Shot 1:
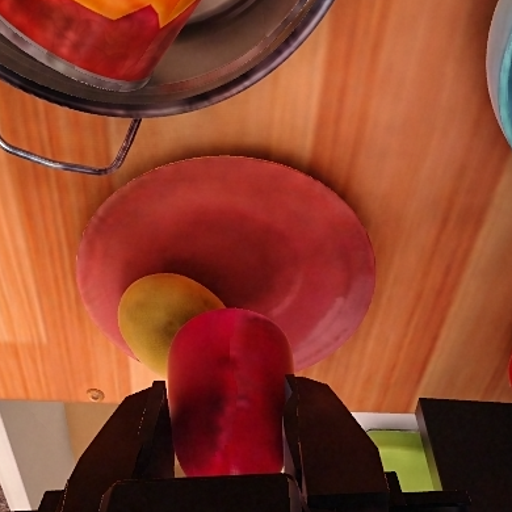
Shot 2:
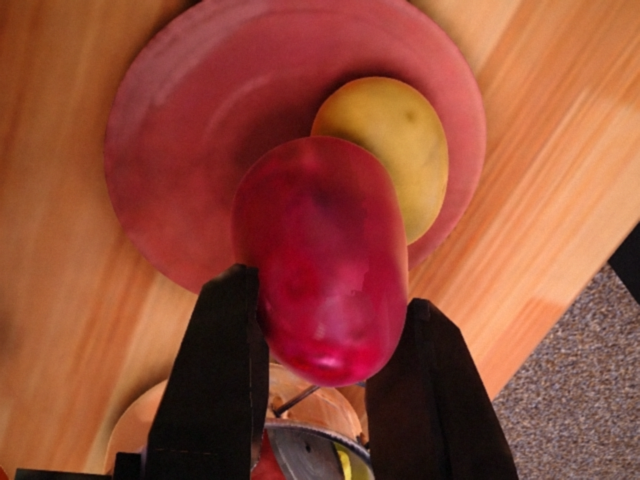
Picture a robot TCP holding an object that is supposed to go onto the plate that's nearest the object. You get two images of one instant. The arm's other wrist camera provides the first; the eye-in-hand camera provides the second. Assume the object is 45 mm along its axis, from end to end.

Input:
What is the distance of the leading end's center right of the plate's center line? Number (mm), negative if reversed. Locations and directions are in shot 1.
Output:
2.7
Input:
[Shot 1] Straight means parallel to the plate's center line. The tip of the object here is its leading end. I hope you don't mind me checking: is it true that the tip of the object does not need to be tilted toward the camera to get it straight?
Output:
No
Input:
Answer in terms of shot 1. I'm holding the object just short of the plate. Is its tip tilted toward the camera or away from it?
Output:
Away from the camera.
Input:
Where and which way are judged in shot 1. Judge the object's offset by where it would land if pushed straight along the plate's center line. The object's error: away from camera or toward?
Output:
Away from the camera.
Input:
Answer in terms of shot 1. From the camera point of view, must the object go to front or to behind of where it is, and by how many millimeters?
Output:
To front, 4.1 mm
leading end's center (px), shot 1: (233, 356)
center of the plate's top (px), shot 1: (227, 283)
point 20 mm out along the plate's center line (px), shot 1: (225, 327)
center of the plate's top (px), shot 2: (299, 166)
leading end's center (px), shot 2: (310, 213)
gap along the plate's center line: 28.1 mm
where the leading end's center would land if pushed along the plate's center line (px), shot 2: (295, 150)
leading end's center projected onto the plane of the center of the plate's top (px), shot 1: (234, 292)
